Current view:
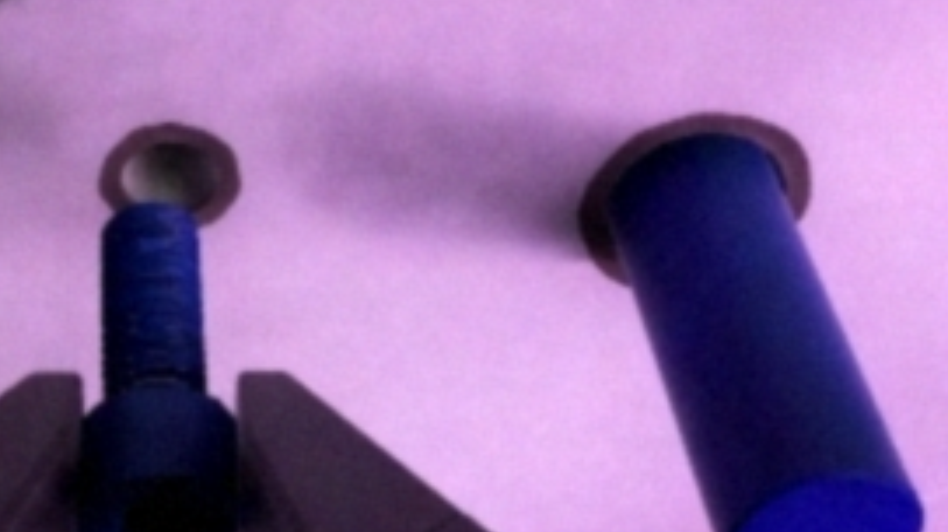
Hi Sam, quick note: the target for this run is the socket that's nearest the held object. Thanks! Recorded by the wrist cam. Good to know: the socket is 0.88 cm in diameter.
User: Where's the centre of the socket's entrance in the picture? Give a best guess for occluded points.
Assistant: (170, 180)
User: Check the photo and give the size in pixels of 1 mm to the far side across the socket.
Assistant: 8.6
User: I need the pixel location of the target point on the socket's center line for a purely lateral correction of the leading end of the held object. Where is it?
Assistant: (177, 277)
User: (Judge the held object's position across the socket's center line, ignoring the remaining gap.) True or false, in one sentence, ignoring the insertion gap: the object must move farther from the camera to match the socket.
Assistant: True, it must move farther from the camera.
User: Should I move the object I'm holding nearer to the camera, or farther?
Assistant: I should move it farther.
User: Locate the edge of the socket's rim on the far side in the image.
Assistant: (172, 218)
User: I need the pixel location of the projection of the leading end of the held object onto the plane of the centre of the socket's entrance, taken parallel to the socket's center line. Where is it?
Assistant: (143, 137)
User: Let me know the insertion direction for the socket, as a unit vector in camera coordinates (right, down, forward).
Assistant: [-0.10, -0.62, 0.78]
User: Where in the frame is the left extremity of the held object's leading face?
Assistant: (100, 236)
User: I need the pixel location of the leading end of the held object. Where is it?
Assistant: (149, 233)
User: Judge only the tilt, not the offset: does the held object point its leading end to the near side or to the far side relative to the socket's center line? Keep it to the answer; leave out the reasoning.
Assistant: near side
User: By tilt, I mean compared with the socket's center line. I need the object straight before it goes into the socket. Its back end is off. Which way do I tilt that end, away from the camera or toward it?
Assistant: Toward the camera.
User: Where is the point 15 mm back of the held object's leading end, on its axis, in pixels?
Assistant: (155, 380)
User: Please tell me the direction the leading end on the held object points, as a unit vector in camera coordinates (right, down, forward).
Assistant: [-0.08, -0.72, 0.69]
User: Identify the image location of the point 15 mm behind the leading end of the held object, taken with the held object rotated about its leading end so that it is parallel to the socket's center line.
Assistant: (157, 362)
